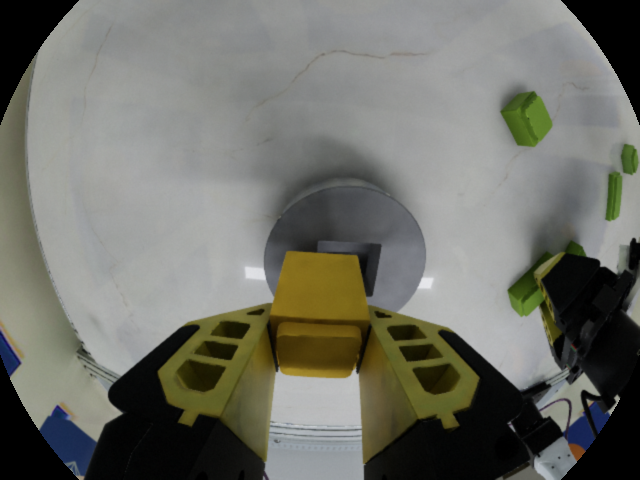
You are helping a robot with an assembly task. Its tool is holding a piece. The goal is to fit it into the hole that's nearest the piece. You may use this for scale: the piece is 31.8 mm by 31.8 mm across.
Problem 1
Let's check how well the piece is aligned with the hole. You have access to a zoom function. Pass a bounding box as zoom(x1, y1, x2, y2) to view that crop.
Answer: zoom(250, 210, 440, 400)
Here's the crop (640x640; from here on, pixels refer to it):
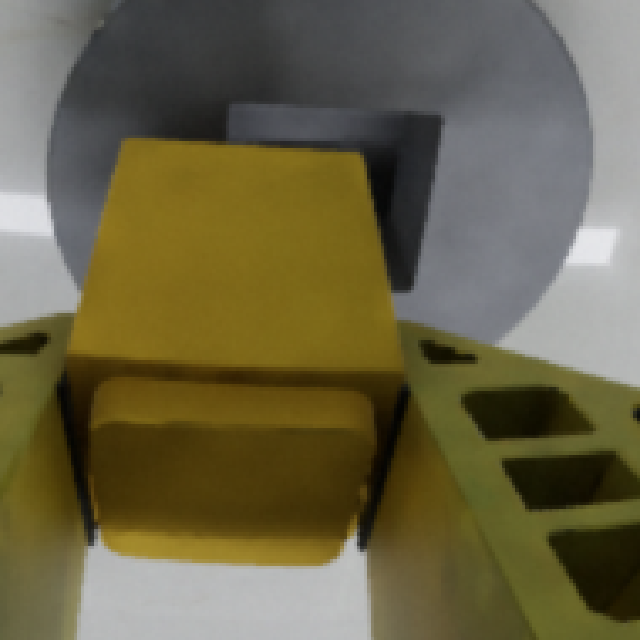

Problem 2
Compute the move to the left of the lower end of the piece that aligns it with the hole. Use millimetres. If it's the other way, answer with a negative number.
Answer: -14.1

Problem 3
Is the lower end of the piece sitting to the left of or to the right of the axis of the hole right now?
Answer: Left

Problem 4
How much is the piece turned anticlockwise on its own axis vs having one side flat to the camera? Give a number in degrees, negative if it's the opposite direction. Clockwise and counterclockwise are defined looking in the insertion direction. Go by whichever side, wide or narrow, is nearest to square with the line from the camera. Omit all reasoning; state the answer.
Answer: -2

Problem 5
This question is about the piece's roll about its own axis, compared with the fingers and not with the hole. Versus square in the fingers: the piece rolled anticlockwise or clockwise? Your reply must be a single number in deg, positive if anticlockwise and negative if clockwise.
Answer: -1

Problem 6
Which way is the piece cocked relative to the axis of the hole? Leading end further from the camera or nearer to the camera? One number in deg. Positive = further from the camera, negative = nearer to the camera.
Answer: -7

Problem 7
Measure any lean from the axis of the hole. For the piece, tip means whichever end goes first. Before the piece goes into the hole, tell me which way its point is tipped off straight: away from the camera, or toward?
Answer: Toward

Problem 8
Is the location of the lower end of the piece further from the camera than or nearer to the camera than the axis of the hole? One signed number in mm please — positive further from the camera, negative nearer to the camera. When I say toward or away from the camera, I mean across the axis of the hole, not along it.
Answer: -4.3

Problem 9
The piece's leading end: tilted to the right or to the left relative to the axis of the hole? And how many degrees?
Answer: Right, 1°

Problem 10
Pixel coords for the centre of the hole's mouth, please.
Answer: [327, 205]

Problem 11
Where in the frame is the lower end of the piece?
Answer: [235, 240]

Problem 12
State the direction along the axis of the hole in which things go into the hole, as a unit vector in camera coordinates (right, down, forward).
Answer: [0.01, -0.37, 0.93]

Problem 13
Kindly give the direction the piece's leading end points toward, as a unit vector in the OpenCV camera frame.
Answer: [0.02, -0.48, 0.88]

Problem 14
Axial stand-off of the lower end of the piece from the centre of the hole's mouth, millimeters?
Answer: 15.3 mm

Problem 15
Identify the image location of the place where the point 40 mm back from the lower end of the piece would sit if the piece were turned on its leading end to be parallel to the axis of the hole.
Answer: [230, 449]

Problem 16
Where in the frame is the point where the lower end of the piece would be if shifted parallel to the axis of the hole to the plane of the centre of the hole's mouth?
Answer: [237, 189]

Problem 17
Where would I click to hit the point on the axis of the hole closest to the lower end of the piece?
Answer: [337, 256]
